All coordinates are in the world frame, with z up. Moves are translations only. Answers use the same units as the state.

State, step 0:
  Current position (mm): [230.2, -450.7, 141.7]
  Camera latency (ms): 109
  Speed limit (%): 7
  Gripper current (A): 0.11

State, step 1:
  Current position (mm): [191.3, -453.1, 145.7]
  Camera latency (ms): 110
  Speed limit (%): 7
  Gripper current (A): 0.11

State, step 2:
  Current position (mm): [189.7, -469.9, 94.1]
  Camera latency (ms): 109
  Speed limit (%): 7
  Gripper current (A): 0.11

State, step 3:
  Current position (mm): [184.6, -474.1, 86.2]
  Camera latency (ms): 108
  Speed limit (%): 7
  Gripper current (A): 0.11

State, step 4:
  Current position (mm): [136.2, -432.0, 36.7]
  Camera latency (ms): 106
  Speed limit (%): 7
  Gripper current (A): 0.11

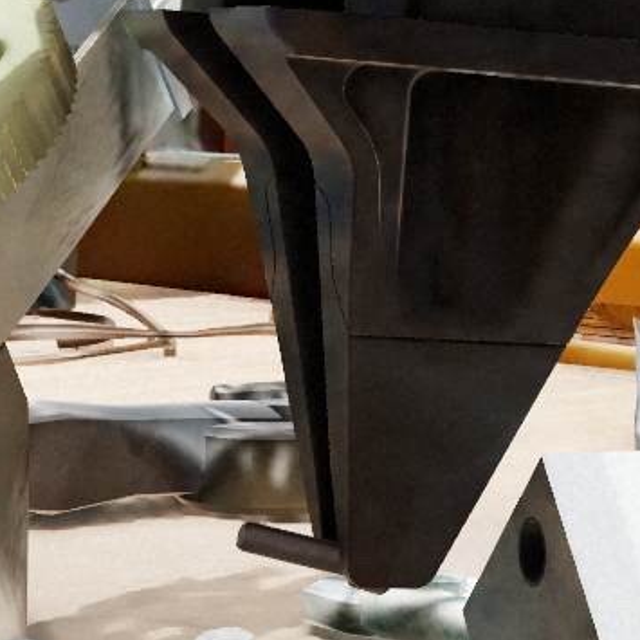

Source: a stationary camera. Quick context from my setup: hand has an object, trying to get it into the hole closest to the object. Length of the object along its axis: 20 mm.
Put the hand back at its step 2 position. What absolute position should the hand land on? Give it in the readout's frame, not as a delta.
[189.7, -469.9, 94.1]
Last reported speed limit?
7%
